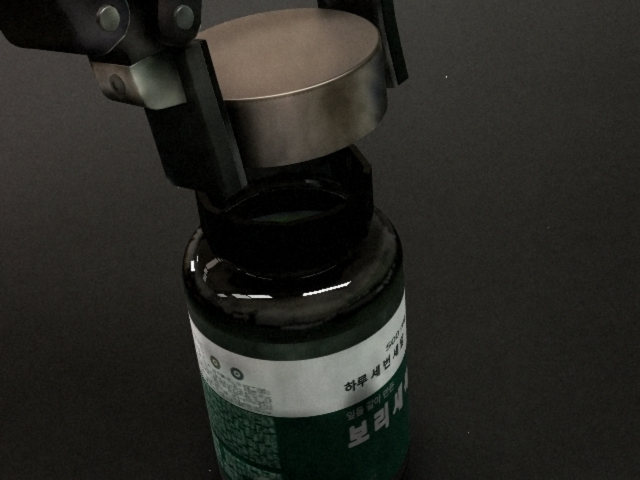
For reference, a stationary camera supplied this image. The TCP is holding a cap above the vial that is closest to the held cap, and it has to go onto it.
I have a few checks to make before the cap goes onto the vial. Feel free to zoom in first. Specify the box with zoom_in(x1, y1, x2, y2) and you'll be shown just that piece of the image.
zoom_in(130, 0, 440, 310)
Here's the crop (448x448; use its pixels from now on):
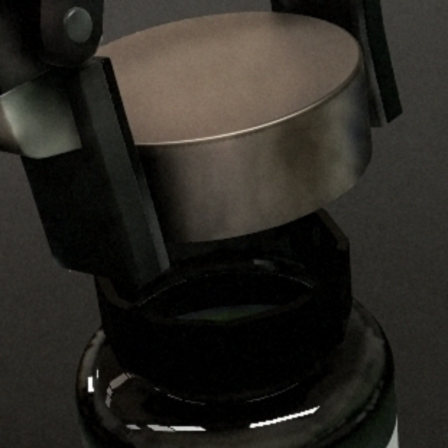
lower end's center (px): [220, 166]
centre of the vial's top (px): [220, 253]
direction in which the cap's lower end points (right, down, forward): [0.14, 0.83, 0.54]
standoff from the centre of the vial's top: 20.4 mm
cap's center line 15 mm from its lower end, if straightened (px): [211, 89]
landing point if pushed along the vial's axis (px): [230, 263]
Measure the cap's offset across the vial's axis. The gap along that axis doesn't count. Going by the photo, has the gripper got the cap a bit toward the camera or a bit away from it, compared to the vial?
A bit toward the camera, 3.9 mm.
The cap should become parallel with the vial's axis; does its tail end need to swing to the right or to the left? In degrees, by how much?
right, 4°
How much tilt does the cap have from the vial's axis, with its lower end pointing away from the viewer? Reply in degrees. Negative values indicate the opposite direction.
-3
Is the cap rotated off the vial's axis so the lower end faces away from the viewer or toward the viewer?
toward
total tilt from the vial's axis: 5°
